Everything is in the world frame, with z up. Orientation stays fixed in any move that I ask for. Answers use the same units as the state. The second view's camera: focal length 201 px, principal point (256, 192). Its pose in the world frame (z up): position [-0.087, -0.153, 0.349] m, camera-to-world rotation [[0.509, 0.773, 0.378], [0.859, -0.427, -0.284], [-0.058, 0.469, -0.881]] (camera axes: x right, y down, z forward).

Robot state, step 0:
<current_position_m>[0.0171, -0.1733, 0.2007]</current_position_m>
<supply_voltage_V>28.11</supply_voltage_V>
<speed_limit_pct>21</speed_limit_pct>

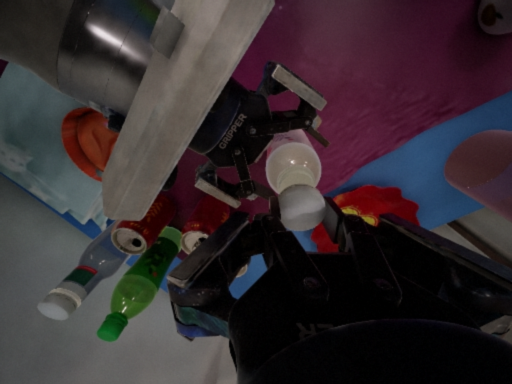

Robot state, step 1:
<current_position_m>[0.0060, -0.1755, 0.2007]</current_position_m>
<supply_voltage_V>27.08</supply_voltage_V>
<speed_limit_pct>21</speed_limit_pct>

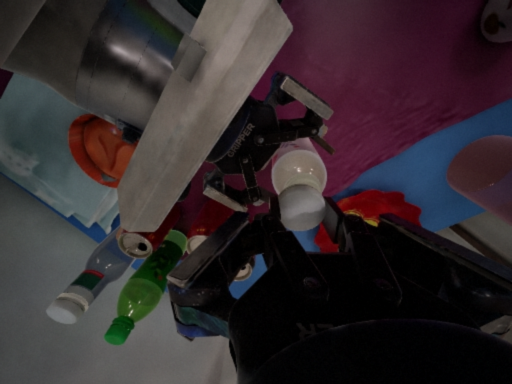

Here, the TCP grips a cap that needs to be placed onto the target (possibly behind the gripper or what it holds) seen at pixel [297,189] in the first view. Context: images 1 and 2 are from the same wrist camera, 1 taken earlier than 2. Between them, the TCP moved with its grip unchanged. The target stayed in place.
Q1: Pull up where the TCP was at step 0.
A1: [0.0171, -0.1733, 0.2007]

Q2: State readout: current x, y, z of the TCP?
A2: [0.0060, -0.1755, 0.2007]
